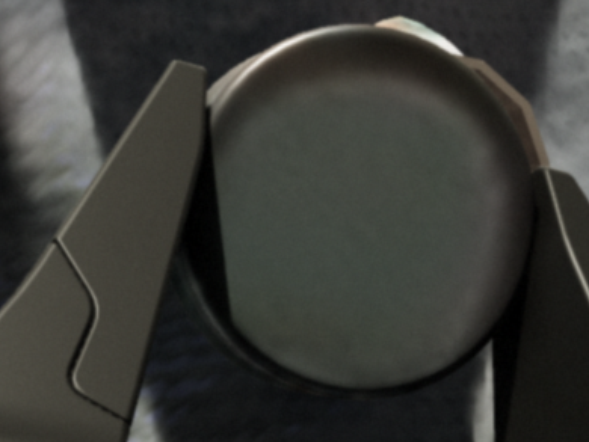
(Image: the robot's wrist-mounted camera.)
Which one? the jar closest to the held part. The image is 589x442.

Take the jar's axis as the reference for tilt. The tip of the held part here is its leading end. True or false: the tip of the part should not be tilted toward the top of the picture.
False
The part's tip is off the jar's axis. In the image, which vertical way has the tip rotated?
Down
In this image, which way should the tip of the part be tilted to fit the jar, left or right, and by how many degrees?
Right, 11 degrees
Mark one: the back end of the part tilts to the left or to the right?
right
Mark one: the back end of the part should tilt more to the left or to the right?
left
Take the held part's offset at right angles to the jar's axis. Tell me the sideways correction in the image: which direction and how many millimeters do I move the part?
Right, 18.1 mm
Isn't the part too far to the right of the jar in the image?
No
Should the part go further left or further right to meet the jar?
right
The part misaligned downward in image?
Yes
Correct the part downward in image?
No
